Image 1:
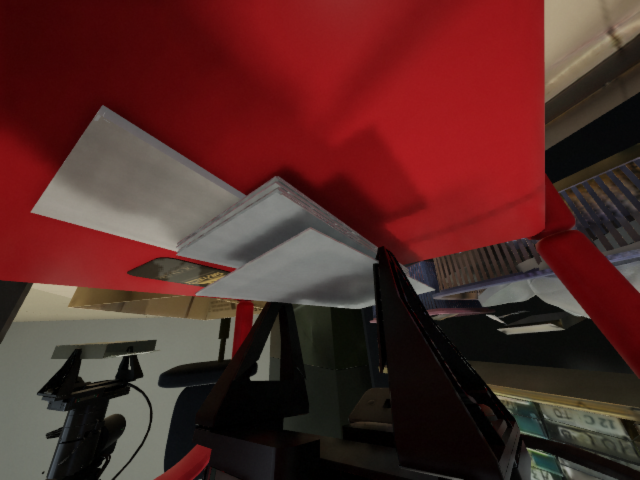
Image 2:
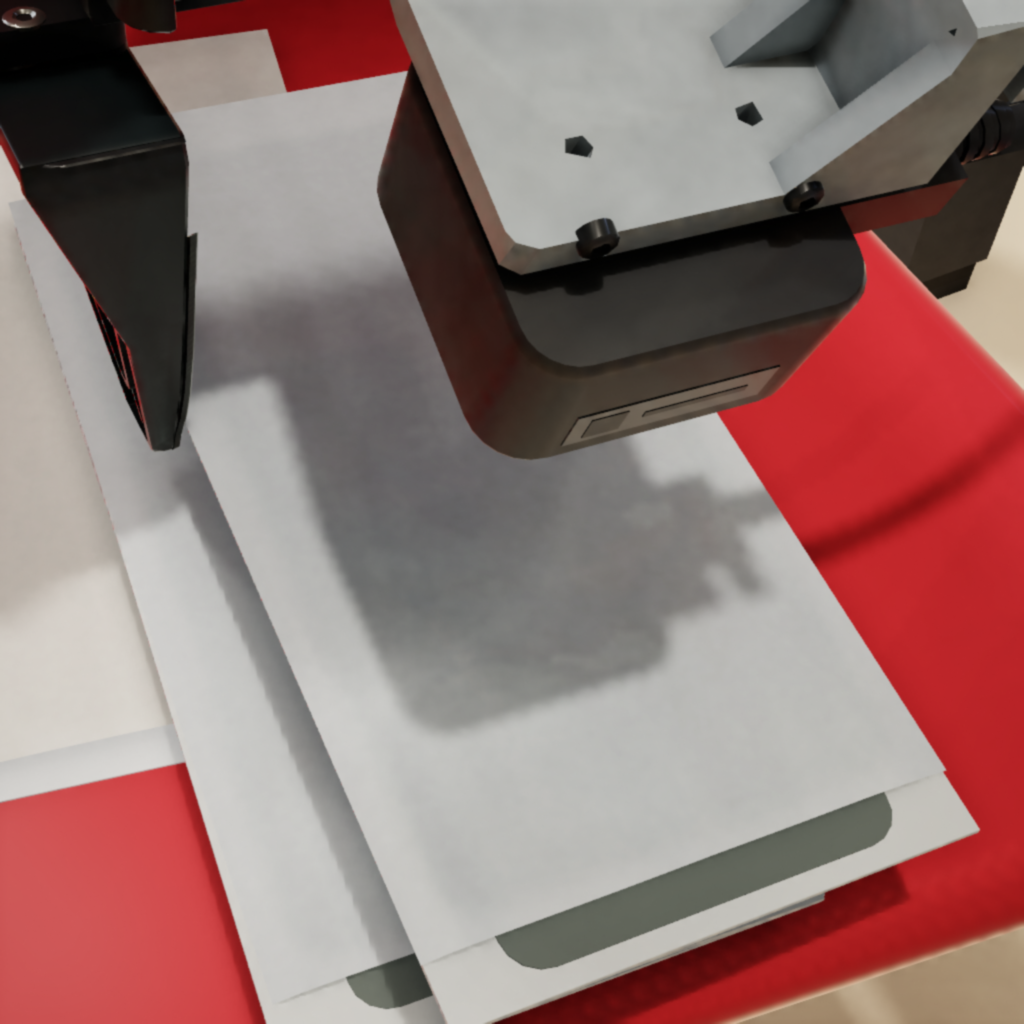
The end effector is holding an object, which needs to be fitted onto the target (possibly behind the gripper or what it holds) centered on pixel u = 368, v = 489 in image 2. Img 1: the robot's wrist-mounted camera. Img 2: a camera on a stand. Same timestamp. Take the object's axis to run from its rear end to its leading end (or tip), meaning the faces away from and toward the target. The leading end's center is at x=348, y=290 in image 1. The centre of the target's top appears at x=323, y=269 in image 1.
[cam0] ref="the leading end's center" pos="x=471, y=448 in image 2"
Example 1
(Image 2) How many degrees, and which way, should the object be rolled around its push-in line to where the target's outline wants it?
3° clockwise.

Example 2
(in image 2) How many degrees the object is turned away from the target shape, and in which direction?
3° counterclockwise

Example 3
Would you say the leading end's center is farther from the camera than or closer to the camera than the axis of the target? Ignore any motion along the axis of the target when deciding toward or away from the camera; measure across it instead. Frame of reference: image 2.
Closer

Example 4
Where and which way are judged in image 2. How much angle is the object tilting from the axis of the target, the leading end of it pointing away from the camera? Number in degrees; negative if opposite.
-2

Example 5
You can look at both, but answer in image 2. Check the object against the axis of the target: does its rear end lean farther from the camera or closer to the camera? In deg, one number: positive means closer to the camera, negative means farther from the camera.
-2

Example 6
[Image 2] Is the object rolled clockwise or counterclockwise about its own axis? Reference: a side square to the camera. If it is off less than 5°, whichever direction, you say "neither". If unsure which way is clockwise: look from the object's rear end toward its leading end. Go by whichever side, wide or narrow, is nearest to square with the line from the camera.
Counterclockwise

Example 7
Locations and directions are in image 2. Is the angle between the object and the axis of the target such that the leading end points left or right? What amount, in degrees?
4° left

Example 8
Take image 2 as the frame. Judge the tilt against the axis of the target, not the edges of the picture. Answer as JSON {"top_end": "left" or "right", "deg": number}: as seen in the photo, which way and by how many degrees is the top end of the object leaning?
{"top_end": "right", "deg": 4}
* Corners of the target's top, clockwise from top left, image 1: x=174, y=256, x=276, y=193, x=410, y=277, x=337, y=291
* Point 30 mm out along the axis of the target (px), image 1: x=326, y=310
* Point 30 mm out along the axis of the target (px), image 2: x=367, y=375
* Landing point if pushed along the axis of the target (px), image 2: x=466, y=511
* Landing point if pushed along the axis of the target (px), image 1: x=346, y=267
